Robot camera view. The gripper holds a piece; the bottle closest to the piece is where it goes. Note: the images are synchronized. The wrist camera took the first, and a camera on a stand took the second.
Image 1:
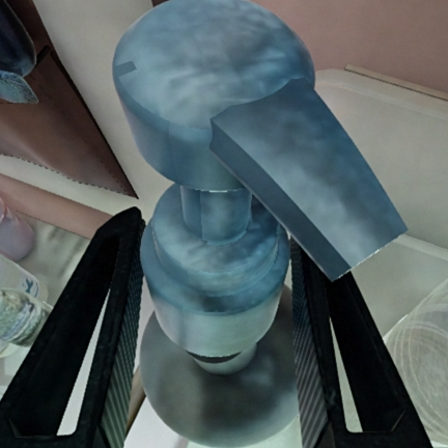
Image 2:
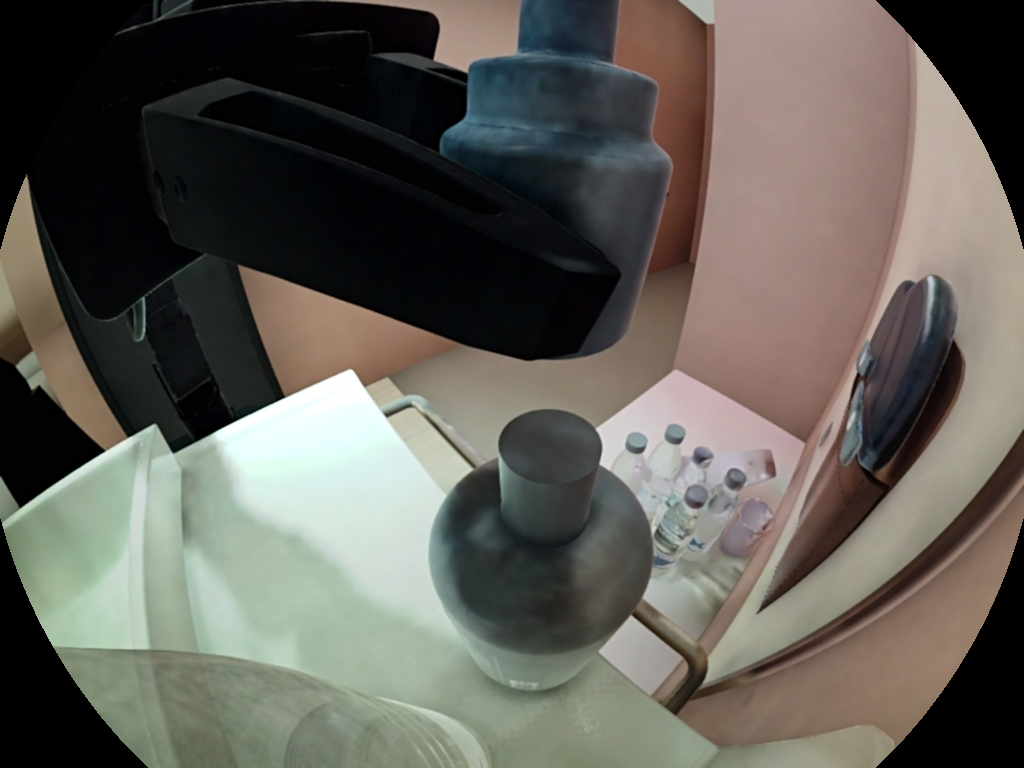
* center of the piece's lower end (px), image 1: (217, 298)
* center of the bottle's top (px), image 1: (216, 325)
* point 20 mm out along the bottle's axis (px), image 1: (207, 309)
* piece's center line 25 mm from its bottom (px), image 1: (216, 247)
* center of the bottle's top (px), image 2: (550, 442)
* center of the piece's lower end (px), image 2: (540, 301)
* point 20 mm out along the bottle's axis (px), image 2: (555, 368)
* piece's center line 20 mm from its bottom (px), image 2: (553, 178)
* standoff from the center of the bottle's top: 35.4 mm
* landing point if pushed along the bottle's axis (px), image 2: (535, 454)
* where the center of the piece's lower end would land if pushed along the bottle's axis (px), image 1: (230, 330)
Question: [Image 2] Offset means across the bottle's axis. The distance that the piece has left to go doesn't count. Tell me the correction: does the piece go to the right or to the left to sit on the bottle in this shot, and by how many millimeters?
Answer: To the right, 3.2 millimeters
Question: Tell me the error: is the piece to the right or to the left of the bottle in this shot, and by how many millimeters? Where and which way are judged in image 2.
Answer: To the left, 3.2 millimeters
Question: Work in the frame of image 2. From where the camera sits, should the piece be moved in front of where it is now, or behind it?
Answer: behind
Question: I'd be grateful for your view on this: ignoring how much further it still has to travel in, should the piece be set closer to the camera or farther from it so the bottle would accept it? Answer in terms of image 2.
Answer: farther
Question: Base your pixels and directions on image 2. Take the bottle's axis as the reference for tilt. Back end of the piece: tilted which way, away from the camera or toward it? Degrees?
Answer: Toward the camera, 9°
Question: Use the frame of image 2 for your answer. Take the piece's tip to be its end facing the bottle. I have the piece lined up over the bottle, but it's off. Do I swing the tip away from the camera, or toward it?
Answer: Toward the camera.
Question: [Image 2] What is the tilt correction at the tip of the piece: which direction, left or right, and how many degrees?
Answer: Right, 5°
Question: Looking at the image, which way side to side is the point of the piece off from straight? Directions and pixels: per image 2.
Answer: Left
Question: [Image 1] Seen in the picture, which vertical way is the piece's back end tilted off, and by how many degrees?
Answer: Up, 8°
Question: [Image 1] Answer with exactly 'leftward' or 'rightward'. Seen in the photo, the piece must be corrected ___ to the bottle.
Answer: leftward
